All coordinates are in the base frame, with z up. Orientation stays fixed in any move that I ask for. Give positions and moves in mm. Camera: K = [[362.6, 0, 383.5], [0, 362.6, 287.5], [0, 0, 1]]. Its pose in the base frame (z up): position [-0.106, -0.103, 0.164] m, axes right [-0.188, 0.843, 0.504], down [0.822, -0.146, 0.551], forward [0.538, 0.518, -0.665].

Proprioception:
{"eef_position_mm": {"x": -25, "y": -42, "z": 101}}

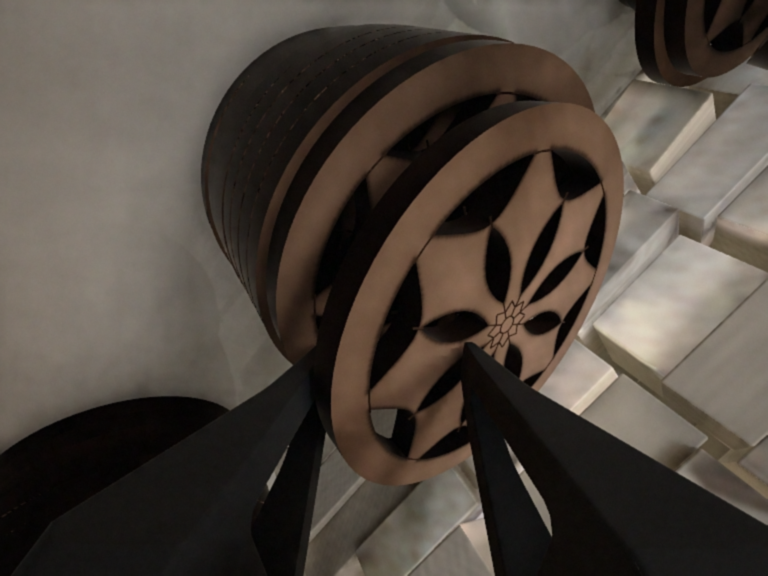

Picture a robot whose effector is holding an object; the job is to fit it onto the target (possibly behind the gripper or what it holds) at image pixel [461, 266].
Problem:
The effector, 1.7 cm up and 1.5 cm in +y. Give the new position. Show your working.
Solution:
Now at {"x": -25, "y": -42, "z": 101}
Move by {"x": 0, "y": 15, "z": 17}
x: -25 + 0 = -25
y: -42 + 15 = -27
z: 101 + 17 = 118
Answer: {"x": -25, "y": -27, "z": 118}
